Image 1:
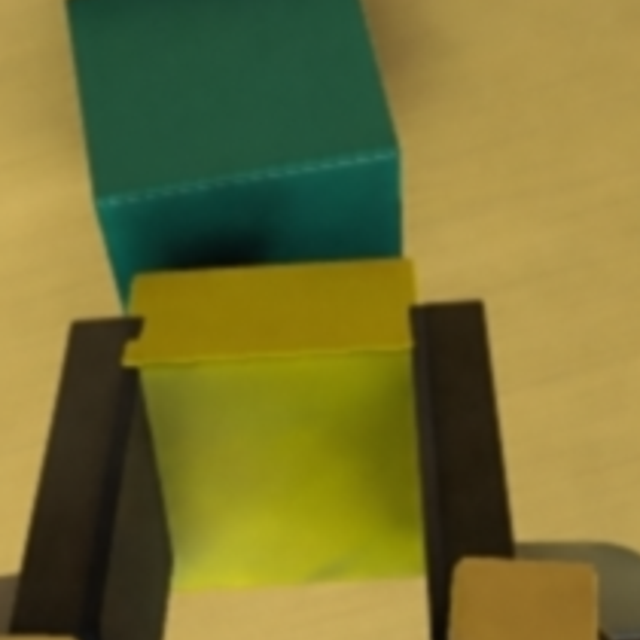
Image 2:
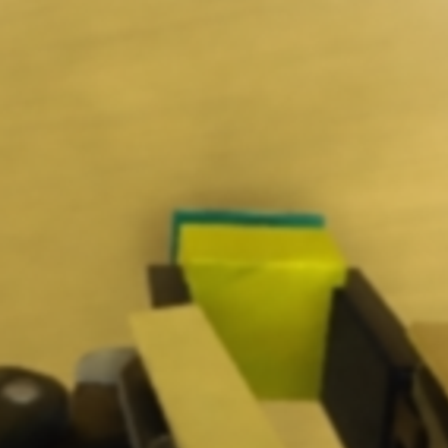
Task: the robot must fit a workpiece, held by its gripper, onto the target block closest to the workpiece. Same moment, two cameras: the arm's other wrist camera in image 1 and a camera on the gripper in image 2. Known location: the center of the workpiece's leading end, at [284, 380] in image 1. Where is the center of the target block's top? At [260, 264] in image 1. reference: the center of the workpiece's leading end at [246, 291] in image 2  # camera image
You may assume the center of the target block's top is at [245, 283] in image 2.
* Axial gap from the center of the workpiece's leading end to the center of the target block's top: 14.2 mm
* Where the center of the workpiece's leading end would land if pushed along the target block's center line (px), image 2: [245, 285]
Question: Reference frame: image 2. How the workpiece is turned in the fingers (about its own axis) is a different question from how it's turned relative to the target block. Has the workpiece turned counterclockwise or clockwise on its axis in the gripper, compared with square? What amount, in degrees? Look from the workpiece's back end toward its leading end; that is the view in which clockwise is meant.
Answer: Clockwise, 1.3 deg
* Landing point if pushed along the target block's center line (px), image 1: [261, 262]
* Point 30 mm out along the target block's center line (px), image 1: [313, 526]
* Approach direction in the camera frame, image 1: [-0.19, -0.85, 0.50]
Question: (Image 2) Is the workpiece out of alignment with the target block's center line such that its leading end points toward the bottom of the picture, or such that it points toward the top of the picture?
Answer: Up
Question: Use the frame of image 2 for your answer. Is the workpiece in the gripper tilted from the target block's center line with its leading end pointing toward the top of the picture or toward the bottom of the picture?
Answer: Up
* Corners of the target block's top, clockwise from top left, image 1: [90, 202], [403, 148], [406, 317], [135, 366]
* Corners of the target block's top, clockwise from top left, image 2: [171, 208], [326, 214], [321, 360], [167, 350]
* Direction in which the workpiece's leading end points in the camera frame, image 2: [0.04, -0.36, 0.93]
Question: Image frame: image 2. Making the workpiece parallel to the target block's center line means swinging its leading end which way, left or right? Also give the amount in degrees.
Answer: Right, 7.0 deg
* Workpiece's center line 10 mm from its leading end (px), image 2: [255, 319]
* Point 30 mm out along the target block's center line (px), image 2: [249, 298]
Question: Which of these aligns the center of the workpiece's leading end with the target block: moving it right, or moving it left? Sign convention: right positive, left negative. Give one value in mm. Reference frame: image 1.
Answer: -0.1
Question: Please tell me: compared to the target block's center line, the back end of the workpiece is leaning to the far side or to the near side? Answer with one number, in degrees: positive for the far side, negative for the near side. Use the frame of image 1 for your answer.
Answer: -22.7
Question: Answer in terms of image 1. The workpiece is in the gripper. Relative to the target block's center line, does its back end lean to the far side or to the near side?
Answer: Near side
